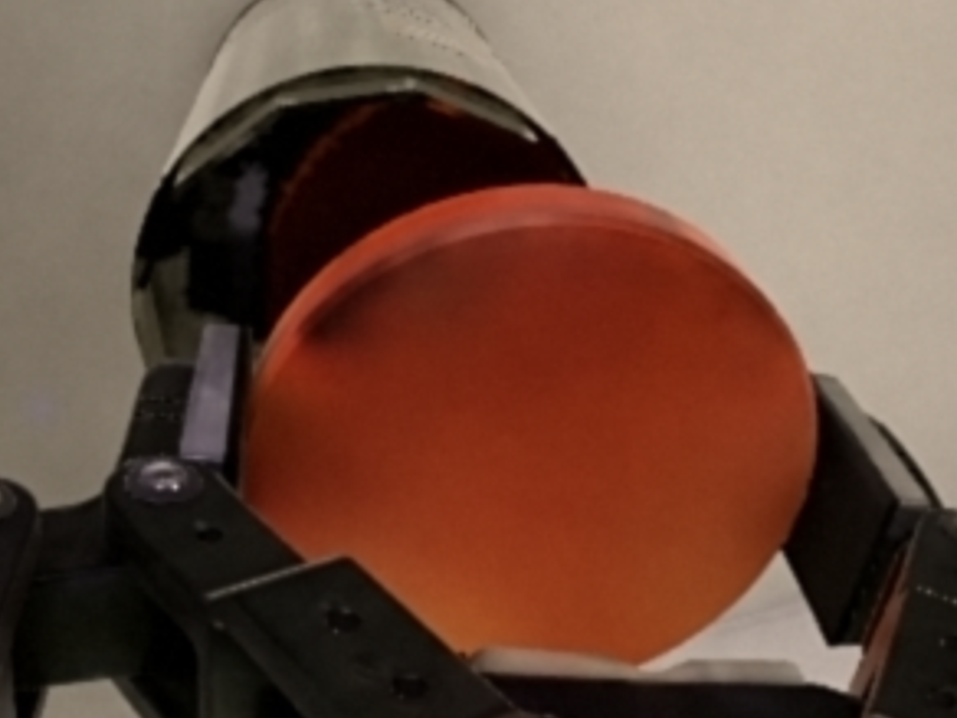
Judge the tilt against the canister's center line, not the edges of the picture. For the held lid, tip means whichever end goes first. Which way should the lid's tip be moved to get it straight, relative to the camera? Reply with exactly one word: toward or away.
away
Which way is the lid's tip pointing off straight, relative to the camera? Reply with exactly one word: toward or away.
toward
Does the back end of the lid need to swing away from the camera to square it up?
No
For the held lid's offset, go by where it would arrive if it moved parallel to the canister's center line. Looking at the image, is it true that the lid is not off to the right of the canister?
No
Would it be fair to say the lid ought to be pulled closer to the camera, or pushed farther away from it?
pulled
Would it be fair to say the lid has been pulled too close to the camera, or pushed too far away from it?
pushed
